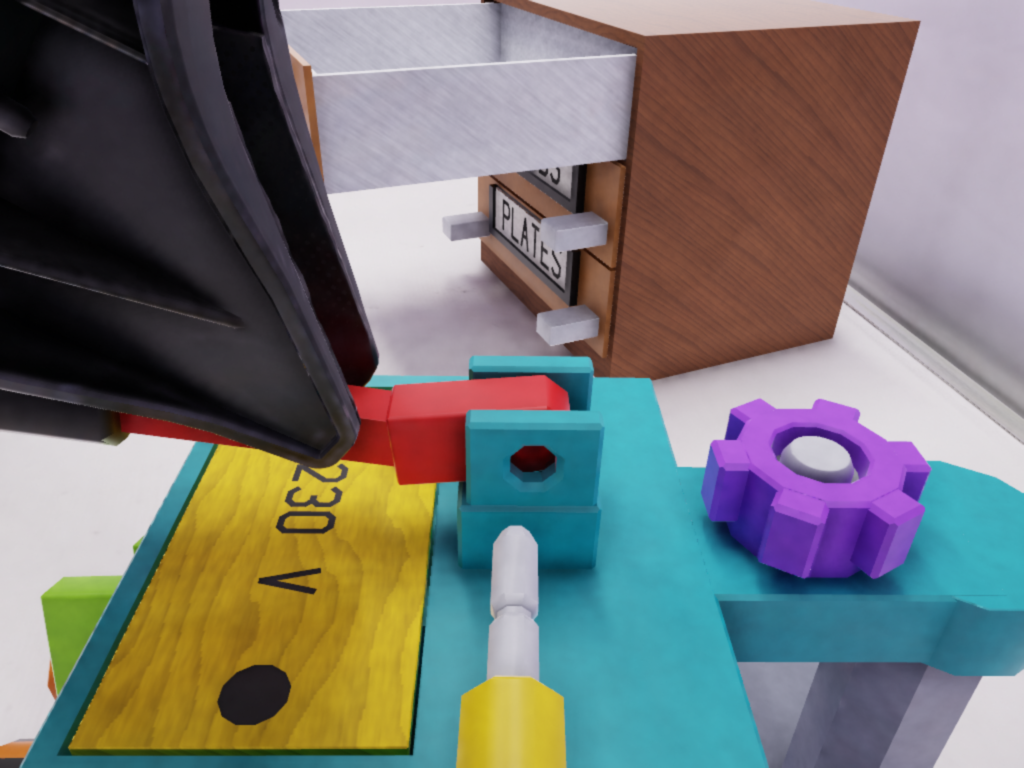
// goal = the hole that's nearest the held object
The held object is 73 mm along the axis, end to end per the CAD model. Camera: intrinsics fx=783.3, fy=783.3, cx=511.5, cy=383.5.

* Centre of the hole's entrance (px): (533, 468)
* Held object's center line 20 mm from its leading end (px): (514, 625)
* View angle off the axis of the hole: 39.3°
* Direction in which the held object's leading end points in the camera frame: [0.02, -0.59, 0.80]
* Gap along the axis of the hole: 19.9 mm
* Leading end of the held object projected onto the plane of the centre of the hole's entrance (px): (515, 465)
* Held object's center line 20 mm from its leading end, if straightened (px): (516, 620)
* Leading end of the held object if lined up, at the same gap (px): (536, 536)

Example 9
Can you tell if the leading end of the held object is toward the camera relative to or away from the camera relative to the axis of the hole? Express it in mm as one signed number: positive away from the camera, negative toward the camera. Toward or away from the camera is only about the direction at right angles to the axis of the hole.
-0.8

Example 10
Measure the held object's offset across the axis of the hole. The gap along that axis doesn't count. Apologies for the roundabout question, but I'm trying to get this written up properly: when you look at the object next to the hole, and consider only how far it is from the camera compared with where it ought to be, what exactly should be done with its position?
Move it farther from the camera

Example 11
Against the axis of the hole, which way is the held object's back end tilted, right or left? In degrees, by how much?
1.1° left

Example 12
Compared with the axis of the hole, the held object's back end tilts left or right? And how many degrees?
1.1° left

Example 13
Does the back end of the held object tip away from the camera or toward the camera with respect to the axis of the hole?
Away
